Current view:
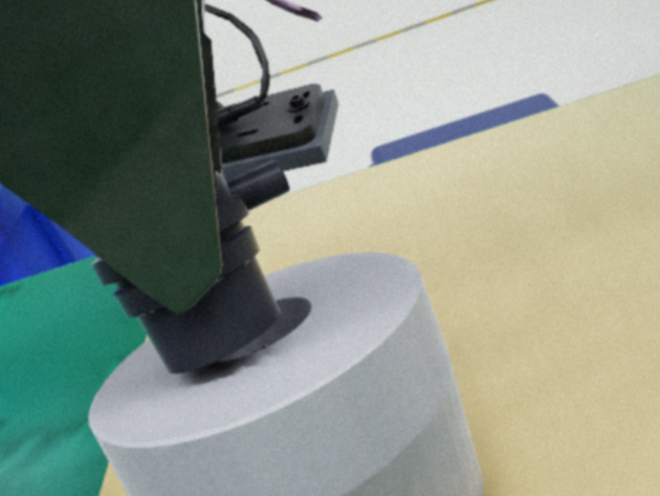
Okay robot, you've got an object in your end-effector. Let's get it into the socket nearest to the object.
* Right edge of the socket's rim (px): (309, 301)
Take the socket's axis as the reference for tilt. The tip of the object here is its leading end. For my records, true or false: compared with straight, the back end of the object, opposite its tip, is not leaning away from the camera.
False
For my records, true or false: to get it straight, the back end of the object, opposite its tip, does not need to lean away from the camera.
True
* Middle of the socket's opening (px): (255, 327)
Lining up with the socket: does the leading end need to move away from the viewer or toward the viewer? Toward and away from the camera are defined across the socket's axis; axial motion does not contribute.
Away
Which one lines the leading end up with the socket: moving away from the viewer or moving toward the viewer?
Away
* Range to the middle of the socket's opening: 14.3 cm
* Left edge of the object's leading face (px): (167, 369)
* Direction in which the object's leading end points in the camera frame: [0.42, 0.89, 0.14]
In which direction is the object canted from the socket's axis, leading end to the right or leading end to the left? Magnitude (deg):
Right, 2 deg
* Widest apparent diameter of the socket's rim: 124 px
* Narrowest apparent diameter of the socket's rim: 41 px
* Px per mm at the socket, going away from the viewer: 1.4
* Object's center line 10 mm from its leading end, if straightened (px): (207, 300)
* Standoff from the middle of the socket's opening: 4 mm
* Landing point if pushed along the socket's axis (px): (230, 352)
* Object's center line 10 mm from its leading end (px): (205, 300)
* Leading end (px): (224, 338)
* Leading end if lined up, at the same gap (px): (249, 314)
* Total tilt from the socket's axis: 6 deg
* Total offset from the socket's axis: 11 mm
